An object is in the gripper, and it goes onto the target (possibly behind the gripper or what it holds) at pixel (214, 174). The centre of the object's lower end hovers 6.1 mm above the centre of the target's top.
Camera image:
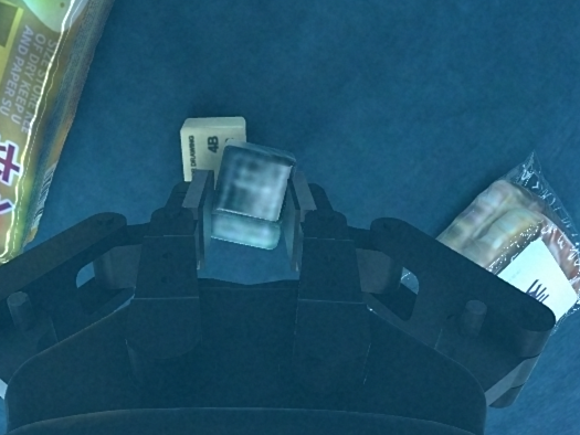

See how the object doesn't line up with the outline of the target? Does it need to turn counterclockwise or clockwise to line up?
counterclockwise
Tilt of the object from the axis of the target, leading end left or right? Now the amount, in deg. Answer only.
right, 1°
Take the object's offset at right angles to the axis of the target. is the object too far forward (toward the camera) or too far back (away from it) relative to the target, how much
too far back, 1.9 mm
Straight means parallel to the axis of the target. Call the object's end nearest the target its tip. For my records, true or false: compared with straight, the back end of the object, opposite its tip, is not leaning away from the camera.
True
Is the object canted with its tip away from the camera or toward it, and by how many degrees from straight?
Tip away from the camera, 9°
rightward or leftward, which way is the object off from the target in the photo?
rightward
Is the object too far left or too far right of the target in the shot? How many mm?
Right, 14.8 mm
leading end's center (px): (250, 187)
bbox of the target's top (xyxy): [179, 127, 247, 216]
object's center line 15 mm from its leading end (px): (250, 199)
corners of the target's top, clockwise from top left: (179, 128), (244, 127), (247, 215), (187, 216)
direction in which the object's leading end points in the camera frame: [0.01, -0.18, 0.98]
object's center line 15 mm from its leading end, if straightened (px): (251, 205)
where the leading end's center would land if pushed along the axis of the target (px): (250, 180)
